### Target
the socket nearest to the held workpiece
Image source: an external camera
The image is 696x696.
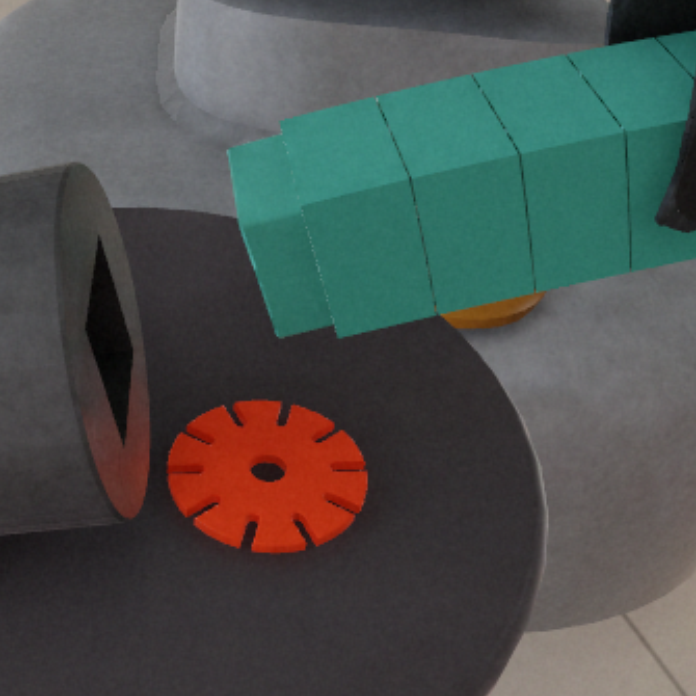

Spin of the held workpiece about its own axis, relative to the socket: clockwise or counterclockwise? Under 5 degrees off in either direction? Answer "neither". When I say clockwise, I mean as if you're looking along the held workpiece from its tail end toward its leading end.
neither
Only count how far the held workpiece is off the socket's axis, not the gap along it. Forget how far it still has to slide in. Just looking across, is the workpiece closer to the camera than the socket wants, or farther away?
closer
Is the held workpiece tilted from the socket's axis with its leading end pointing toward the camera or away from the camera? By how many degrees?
1.6 degrees away
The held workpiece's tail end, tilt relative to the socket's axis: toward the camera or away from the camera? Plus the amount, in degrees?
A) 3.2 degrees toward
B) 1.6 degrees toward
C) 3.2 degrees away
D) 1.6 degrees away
B
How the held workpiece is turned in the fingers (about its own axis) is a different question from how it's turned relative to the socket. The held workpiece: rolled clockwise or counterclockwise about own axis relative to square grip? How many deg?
6.8 degrees counterclockwise
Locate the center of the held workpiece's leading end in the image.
[252, 242]
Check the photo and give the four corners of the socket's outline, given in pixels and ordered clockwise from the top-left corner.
[98, 233], [133, 349], [124, 450], [85, 329]
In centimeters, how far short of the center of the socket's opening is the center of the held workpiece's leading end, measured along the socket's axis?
2.10 cm
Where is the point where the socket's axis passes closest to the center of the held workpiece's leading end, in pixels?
[265, 320]
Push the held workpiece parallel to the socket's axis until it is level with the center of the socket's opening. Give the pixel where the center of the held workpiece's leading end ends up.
[92, 265]
